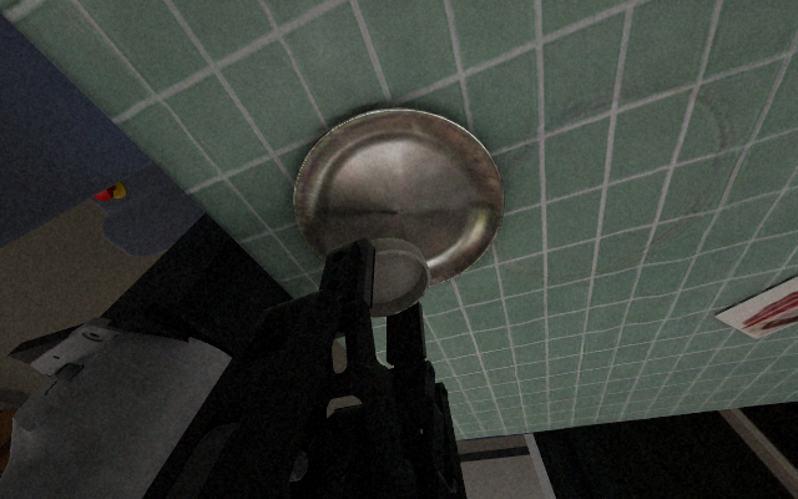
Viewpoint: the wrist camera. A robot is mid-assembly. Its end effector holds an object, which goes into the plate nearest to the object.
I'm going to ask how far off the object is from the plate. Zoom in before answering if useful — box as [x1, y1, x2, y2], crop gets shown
[150, 0, 610, 460]
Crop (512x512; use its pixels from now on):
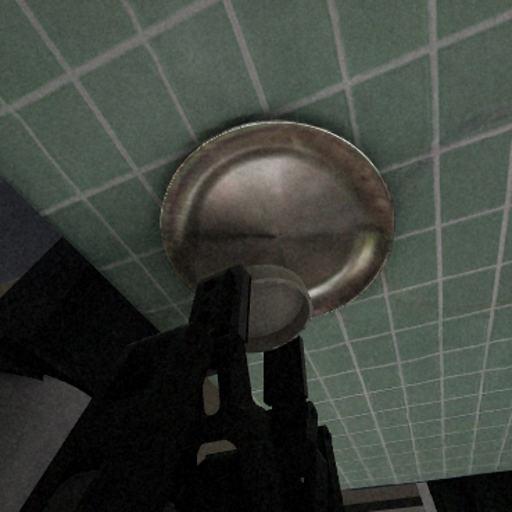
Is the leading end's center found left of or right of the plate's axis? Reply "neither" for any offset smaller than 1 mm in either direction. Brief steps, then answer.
Leading end at (258, 304), plate at (276, 247)
Gap along the axis ≈ 38.2 mm
Pushed straight in, it lands at (261, 261)
Its miss has a component of 14.7 px left
Scale that way ≈ 1.61 px/mm
Offset = 14.7 / 1.61 = 9.1 mm
Answer: left
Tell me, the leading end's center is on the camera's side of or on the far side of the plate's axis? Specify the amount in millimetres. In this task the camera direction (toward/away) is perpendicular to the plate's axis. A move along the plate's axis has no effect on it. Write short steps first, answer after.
Leading end at (258, 304), plate at (276, 247)
Gap along the axis ≈ 38.2 mm
Pushed straight in, it lands at (261, 261)
Its miss has a component of 13.6 px away from the camera
Scale that way ≈ 1.31 px/mm
Offset = 13.6 / 1.31 = 10.4 mm
Answer: far side, 10.4 mm
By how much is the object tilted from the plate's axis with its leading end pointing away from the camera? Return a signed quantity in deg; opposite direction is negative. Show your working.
Leading end at (258, 304)
10 mm back along its center line: (262, 317)
If it were straight, that would be at (257, 318)
The difference has a component of 0.3 px towards the camera
At about 1.33 px/mm, that's 0.3 / 1.33 = 0.2 mm
Its rear end leans asin(0.2 / 10) = 1° that way, so its leading end points away from the camera
Answer: 1
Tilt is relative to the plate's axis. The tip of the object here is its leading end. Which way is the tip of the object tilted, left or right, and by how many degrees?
Left, 13 degrees
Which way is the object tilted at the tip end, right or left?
Left
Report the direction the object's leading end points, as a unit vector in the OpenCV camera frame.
[-0.23, -0.62, 0.75]
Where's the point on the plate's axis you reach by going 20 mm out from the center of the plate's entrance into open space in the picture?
(276, 268)
